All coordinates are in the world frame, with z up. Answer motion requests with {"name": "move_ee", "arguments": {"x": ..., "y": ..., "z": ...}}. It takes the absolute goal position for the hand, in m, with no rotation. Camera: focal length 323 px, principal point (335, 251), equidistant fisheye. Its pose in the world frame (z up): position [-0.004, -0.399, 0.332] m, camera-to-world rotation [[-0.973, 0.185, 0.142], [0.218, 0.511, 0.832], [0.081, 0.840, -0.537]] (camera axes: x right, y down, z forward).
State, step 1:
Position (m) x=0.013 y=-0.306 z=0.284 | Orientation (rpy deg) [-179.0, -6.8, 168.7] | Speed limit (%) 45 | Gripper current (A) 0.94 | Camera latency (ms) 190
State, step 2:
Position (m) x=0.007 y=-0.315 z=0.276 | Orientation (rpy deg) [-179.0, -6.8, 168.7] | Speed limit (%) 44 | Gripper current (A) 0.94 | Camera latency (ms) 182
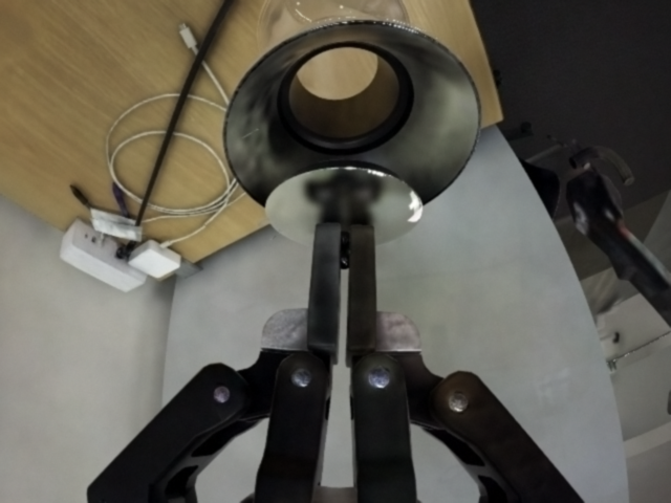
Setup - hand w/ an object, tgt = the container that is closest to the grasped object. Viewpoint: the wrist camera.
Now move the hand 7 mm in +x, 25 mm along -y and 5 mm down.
{"name": "move_ee", "arguments": {"x": 0.014, "y": -0.340, "z": 0.271}}
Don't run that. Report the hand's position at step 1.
x=0.013 y=-0.306 z=0.284
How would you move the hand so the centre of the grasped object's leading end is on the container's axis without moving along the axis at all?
{"name": "move_ee", "arguments": {"x": -0.001, "y": -0.331, "z": 0.276}}
